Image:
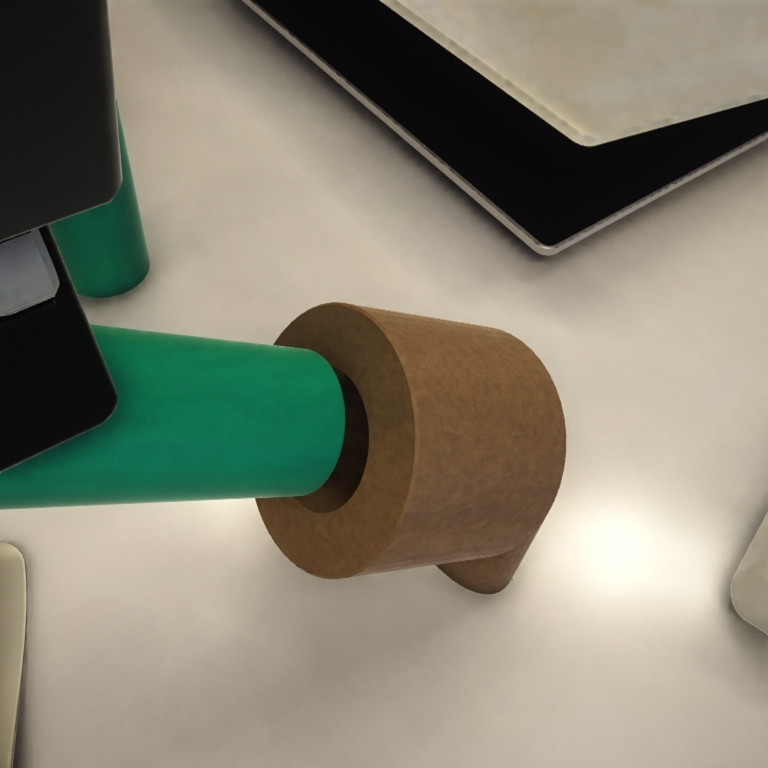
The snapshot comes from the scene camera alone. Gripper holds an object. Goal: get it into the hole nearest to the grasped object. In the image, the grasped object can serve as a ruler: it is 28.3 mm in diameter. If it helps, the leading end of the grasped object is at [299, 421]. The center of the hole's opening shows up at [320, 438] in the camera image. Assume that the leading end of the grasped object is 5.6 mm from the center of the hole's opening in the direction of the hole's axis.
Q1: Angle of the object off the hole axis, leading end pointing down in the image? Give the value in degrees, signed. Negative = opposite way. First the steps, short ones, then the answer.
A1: Leading end at [299, 421]
30 mm back along its center line: [153, 416]
If it were straight, that would be at [153, 417]
The difference has a component of 0.8 px up in the image
At about 6.02 px/mm, that's 0.8 / 6.02 = 0.1 mm
Its back end leans asin(0.1 / 30) = 0° that way
=> 0
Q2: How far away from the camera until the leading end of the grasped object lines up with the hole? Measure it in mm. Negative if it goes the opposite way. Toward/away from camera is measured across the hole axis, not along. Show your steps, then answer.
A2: Leading end at [299, 421], hole at [320, 438]
Gap along the axis ≈ 5.6 mm
Pushed straight in, it lands at [323, 422]
Its miss has a component of 2.2 px closer to the camera
Scale that way ≈ 3.1 px/mm
Offset = 2.2 / 3.1 = 0.7 mm
=> 0.7
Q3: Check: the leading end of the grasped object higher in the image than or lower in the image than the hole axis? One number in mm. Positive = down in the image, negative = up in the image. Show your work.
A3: Leading end at [299, 421], hole at [320, 438]
Gap along the axis ≈ 5.6 mm
Pushed straight in, it lands at [323, 422]
Its miss has a component of 16.2 px up in the image
Scale that way ≈ 5.06 px/mm
Offset = 16.2 / 5.06 = 3.2 mm
=> -3.2
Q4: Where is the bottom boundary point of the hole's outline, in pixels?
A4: [318, 513]
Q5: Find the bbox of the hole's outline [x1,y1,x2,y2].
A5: [278, 365, 368, 513]
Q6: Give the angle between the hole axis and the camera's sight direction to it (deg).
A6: 52°
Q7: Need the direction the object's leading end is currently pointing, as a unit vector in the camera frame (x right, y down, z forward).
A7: [0.74, 0.06, 0.67]
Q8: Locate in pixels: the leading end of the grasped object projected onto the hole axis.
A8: [297, 438]
